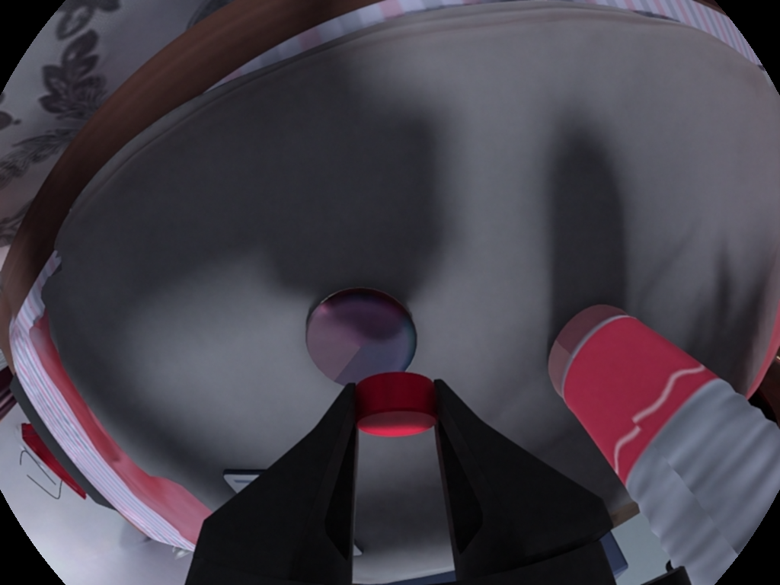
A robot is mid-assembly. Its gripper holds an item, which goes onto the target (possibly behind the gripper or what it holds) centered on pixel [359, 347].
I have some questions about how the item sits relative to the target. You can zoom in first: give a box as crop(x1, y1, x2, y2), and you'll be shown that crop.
crop(290, 230, 550, 490)
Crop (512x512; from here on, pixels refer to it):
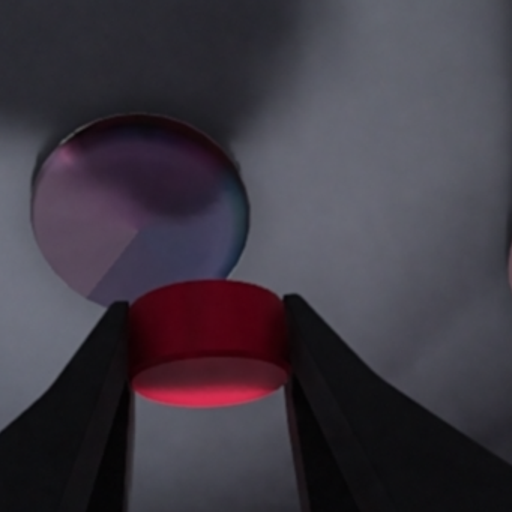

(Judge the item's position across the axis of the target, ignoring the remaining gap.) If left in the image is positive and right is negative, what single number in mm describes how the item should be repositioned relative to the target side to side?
+16 mm

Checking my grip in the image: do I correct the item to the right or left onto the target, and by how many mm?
Left, 16 mm

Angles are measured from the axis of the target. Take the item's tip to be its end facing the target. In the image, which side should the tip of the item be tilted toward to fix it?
Right

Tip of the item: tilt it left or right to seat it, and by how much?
Right by 3°

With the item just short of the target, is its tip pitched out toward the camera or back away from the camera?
Out toward the camera

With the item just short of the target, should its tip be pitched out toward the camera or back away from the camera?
Back away from the camera

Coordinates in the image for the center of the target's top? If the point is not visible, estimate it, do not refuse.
[136, 231]

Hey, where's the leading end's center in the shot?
[206, 316]

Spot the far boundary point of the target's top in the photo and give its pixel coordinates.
[135, 315]

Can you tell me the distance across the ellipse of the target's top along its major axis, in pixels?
208 px

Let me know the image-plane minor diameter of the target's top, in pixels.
182 px

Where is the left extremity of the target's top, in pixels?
[32, 224]

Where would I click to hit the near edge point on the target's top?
[139, 131]

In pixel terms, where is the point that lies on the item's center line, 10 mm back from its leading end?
[208, 364]

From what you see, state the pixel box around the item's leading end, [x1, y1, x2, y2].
[127, 279, 284, 345]

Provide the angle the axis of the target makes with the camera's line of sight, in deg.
30°

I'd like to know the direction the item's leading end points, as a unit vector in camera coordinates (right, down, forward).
[-0.03, -0.72, 0.69]

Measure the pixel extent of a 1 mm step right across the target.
4.2

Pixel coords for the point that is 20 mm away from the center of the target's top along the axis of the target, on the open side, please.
[129, 277]

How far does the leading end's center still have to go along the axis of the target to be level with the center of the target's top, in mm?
33 mm

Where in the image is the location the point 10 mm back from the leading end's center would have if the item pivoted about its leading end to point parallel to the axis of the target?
[208, 349]

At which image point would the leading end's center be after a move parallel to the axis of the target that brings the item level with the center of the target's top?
[202, 232]
